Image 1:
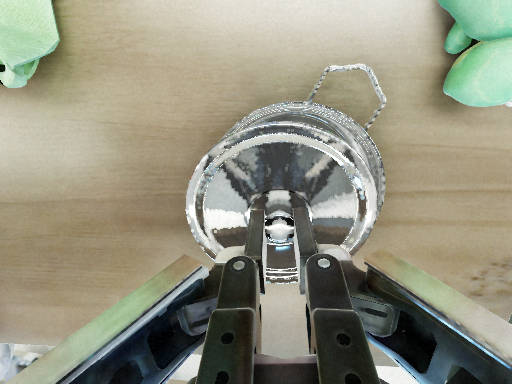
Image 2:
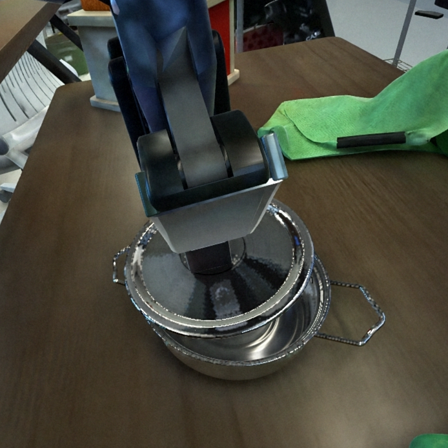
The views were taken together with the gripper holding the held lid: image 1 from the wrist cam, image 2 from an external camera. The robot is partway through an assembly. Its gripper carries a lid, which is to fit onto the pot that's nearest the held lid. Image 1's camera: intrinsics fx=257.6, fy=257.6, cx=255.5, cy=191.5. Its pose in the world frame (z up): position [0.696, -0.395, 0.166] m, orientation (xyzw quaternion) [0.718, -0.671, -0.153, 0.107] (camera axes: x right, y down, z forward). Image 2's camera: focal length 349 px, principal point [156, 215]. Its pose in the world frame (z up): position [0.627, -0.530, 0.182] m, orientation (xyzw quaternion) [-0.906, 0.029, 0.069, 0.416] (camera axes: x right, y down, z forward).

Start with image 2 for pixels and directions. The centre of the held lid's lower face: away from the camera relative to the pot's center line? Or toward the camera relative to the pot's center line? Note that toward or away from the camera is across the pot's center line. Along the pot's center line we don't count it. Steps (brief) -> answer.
Image 2: leading end at [212, 252], pot at [228, 275]
Image 1: leading end at [279, 214], pot at [292, 195]
Let g be the gap along the axis, d the offset away from image 2's camera, and s the offset to the right in image 2
s ≈ -7.8 mm
In image 2 it looks 11.7 mm out along the axis: 0.63 g + 0.78 d + 0.02 s = 11.7
In image 1 it looks -8.5 mm across the axis (right is positive): -0.94 d + 0.33 s = -8.5
Solving: g = 11.0 mm, d = 6.3 mm
Answer: away
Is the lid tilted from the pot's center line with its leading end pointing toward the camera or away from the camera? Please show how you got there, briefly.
If it were straight, the lid would be seen about 43° from end-on
It's seen about 41° from end-on
Its tail end leans 43 - 41 = 2° toward the camera, so its leading end points away from the camera
Answer: away
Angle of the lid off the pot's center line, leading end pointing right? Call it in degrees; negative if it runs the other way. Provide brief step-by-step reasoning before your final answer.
Leading end at [212, 252]
10 mm back along its center line: [209, 240]
If it were straight, that would be at [211, 239]
The difference has a component of 2.6 px left
At about 1.96 px/mm, that's 2.6 / 1.96 = 1.3 mm
Its tail end leans asin(1.3 / 10) = 7° that way, so its leading end points right
Answer: 7
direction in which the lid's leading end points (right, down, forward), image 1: [0.06, -0.48, 0.87]
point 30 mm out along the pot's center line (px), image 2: [227, 235]
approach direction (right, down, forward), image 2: [0.15, 0.75, 0.65]
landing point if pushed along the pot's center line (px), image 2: [213, 266]
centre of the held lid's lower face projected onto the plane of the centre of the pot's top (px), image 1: [278, 206]
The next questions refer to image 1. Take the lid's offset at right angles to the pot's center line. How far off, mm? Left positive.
8.1 mm
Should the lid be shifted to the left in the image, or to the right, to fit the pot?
It should be shifted to the right.
